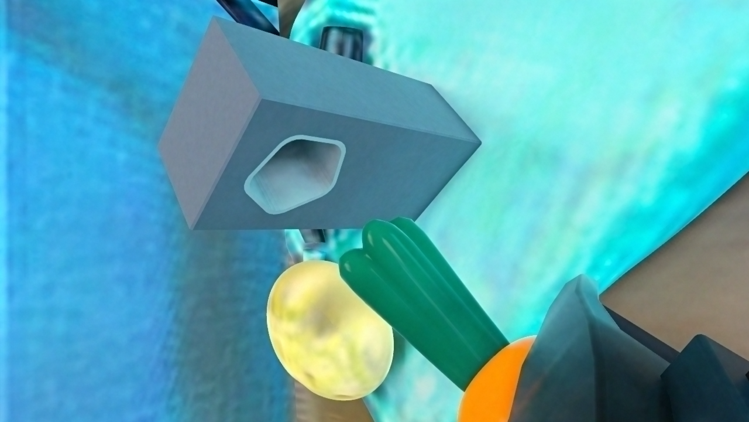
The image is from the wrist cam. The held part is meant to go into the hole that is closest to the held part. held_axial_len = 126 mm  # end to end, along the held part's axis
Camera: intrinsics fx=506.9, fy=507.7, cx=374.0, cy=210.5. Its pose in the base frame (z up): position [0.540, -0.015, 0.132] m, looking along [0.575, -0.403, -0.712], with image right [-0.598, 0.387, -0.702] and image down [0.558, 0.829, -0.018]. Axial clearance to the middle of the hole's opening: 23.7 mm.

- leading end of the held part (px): (367, 243)
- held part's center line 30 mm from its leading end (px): (485, 362)
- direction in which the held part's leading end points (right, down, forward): [-0.63, -0.60, 0.49]
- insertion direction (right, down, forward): [-0.48, -0.73, 0.49]
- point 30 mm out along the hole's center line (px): (362, 288)
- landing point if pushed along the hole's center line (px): (314, 157)
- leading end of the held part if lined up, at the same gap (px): (347, 262)

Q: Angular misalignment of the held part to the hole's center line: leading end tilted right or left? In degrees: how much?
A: left, 12°

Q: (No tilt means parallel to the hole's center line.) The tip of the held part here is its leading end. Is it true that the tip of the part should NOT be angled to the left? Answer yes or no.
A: yes

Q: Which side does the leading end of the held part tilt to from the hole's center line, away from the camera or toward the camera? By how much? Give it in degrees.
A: away, 2°

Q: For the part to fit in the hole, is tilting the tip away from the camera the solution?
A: No

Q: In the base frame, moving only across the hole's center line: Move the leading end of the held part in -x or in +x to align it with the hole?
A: +x

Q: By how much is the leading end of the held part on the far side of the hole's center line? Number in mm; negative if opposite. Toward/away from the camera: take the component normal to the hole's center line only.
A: -3

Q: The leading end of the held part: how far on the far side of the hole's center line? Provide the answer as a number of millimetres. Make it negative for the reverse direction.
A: -3

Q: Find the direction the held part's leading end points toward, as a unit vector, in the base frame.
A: [0.33, -0.94, 0.10]

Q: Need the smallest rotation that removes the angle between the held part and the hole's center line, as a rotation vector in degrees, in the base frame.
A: [6, 1, -10]
